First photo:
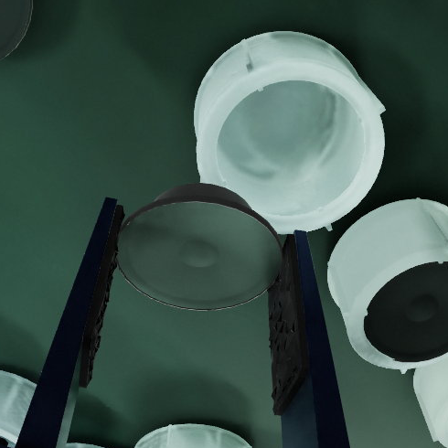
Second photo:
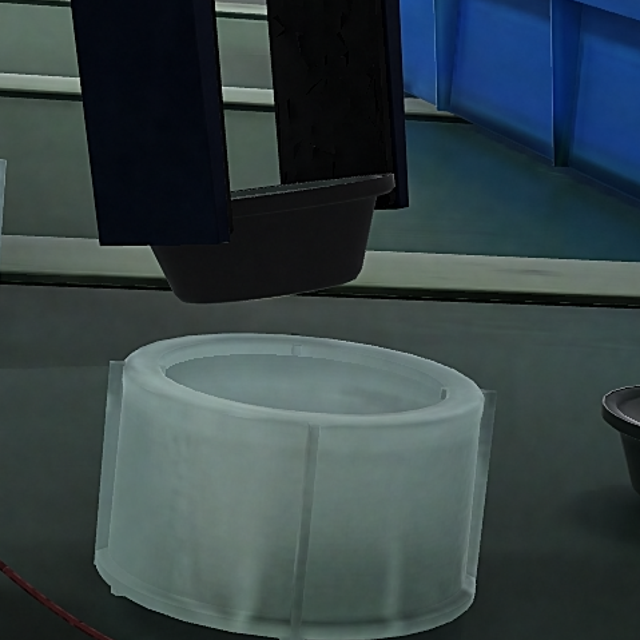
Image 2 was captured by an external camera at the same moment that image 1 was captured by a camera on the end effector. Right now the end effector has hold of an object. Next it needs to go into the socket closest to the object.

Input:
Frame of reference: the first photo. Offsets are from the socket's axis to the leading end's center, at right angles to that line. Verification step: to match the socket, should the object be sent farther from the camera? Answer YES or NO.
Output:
NO

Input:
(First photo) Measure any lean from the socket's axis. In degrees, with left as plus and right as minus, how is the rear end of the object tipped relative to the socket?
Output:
+3°

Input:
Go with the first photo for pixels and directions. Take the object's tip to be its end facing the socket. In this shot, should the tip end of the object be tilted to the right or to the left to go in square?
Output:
It should be tilted to the left.

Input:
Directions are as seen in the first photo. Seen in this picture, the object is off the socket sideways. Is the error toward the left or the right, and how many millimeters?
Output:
Toward the left, 31.7 mm

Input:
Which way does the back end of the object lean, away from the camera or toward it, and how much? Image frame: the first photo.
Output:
Away from the camera, 15 degrees.

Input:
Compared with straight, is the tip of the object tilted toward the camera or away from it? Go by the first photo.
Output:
The tip is tilted 15° toward the camera.
